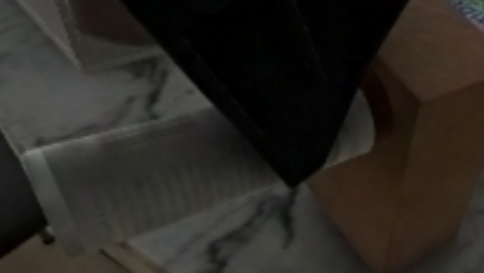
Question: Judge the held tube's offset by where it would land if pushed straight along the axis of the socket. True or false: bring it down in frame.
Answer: False

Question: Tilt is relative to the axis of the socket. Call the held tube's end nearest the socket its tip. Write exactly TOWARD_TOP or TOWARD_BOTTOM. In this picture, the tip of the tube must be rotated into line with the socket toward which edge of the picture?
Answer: TOWARD_TOP
